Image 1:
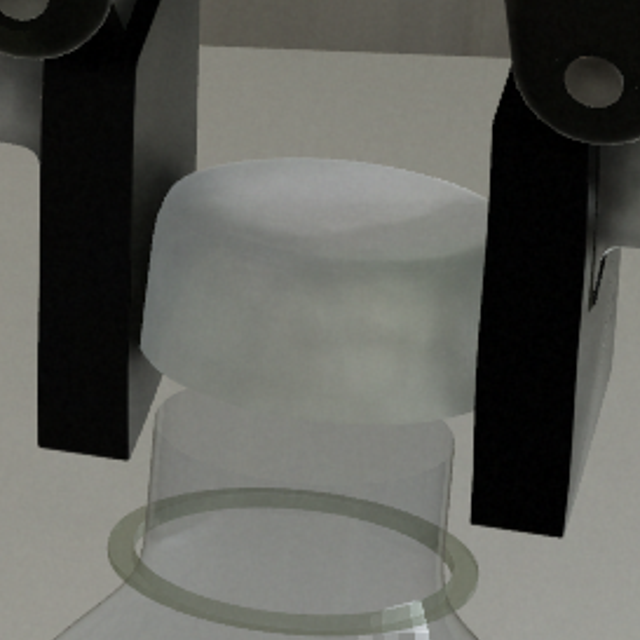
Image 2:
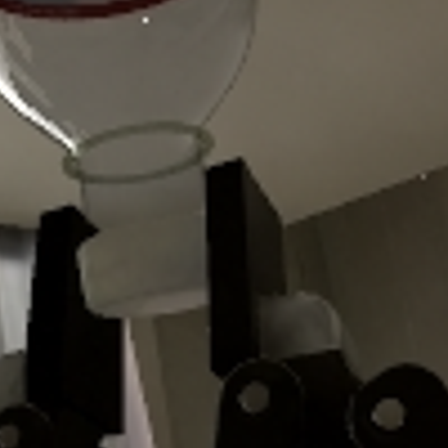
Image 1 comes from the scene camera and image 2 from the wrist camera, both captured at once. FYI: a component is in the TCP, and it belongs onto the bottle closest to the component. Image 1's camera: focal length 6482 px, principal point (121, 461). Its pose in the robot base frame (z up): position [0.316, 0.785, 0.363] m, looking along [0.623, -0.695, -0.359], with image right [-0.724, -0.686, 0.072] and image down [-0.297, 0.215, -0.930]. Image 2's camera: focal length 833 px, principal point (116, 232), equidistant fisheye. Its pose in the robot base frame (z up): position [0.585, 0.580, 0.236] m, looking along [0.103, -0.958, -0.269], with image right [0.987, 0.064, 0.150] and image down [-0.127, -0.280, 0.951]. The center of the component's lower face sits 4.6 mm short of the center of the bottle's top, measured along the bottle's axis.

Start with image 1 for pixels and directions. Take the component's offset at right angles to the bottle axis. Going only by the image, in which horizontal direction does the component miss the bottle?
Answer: Rightward
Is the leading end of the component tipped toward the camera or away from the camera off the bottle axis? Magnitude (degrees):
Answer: toward, 1°
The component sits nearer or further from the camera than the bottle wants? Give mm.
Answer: Further, 3 mm.
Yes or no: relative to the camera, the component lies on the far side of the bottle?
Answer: Yes
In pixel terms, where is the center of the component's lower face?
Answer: (326, 359)
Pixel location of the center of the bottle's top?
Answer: (304, 429)
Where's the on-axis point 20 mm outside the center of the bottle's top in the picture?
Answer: (327, 173)
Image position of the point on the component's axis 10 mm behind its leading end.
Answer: (339, 231)
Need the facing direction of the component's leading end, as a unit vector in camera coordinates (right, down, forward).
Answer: [-0.09, 0.93, 0.35]
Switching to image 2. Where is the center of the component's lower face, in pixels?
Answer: (155, 239)
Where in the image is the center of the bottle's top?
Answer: (147, 210)
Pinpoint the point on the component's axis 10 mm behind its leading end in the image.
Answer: (164, 293)
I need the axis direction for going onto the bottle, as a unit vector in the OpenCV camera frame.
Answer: [-0.15, -0.95, 0.27]
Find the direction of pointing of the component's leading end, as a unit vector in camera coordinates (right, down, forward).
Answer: [-0.15, -0.96, 0.25]
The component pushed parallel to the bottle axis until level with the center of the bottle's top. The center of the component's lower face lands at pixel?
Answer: (151, 214)
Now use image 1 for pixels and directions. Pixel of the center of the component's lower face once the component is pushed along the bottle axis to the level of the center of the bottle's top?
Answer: (321, 416)
